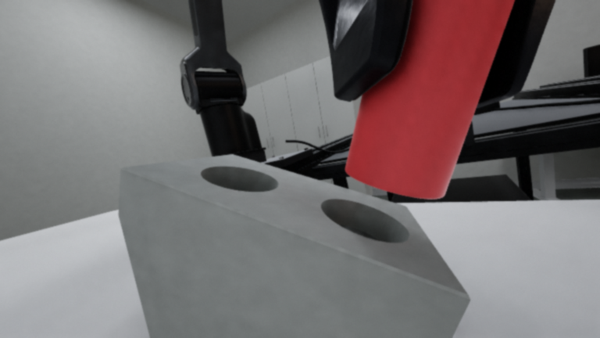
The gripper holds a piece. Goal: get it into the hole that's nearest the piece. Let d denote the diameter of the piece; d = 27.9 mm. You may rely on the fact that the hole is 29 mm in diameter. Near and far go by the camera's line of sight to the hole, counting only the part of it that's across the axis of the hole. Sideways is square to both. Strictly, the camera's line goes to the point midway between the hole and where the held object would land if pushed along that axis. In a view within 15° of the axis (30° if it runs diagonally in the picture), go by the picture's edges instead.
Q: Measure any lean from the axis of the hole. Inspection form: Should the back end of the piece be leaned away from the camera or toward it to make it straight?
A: The back end should be leaned 2.9° away from the camera.

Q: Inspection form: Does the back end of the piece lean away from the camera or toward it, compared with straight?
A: The back end leans 2.9° toward the camera.

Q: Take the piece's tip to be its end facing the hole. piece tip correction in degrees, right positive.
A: -2.3

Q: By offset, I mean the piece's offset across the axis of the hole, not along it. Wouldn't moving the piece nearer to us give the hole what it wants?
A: No

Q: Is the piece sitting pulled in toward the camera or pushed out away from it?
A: Pulled in toward the camera, 1.9 mm.

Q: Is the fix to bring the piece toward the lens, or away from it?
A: Away from the lens, 1.9 mm.

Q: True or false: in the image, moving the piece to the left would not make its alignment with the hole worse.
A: True
